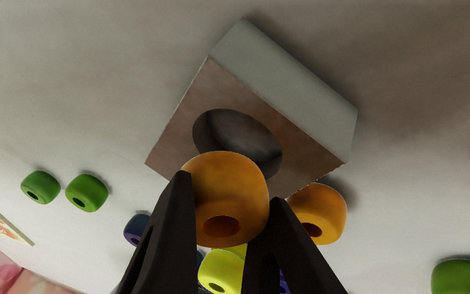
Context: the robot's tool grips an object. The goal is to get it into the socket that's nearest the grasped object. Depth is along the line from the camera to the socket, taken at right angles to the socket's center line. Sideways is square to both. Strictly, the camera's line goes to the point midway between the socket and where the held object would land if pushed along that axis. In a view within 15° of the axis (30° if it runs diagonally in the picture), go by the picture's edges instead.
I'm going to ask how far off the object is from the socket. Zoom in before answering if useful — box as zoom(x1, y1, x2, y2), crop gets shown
zoom(140, 40, 360, 260)
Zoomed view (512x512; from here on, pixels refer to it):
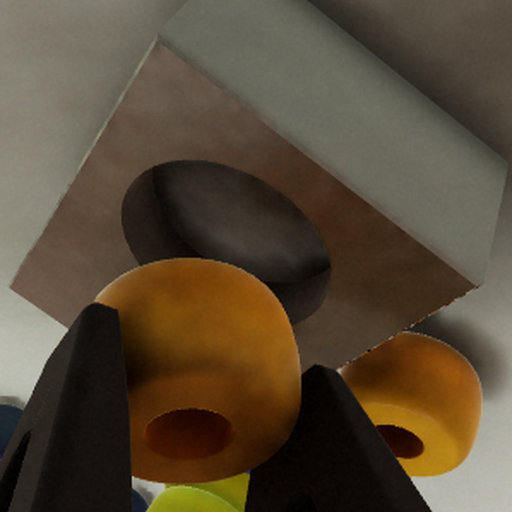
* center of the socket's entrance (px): (221, 252)
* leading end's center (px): (185, 318)
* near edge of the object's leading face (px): (214, 252)
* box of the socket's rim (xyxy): [121, 159, 330, 329]
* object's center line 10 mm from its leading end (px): (187, 377)
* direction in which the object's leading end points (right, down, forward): [-0.06, -0.68, 0.73]
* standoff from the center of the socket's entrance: 14.0 mm
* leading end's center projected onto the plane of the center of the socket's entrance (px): (223, 251)
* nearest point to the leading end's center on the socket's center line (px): (183, 319)
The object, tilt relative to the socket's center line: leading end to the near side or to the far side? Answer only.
far side
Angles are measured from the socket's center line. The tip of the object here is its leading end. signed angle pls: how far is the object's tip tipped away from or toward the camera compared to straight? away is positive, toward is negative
+12°
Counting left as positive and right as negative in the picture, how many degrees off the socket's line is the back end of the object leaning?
-23°
